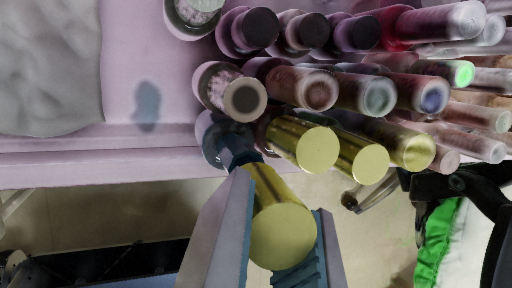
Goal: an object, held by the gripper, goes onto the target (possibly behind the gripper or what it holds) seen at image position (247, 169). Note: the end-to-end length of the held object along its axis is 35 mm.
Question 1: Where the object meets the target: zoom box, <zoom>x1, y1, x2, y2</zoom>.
<zoom>160, 120, 320, 280</zoom>
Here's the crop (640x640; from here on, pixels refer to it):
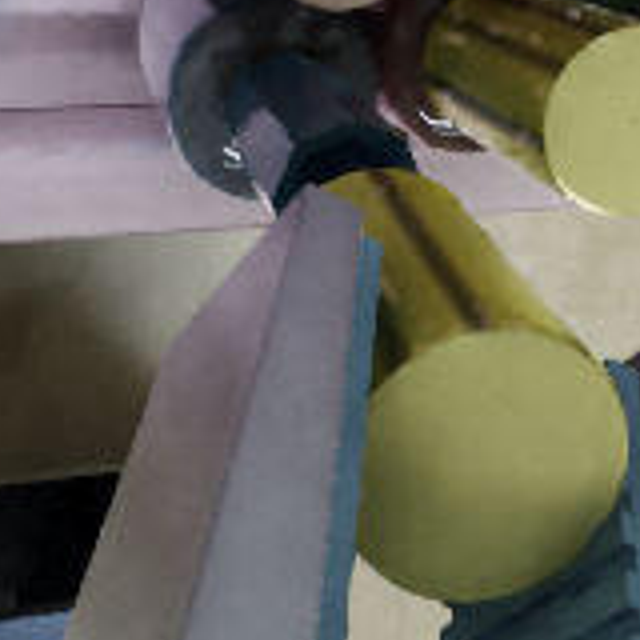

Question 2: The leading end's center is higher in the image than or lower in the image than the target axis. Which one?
Lower

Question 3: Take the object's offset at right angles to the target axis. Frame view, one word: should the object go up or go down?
up

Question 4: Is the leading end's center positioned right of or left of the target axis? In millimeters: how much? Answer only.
1 mm left

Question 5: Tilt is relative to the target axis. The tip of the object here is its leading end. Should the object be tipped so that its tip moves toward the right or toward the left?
Its tip should move toward the left.
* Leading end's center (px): [375, 273]
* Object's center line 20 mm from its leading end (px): [430, 369]
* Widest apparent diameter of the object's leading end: 224 px
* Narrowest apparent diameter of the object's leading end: 202 px
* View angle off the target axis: 25°
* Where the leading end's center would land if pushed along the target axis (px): [345, 229]
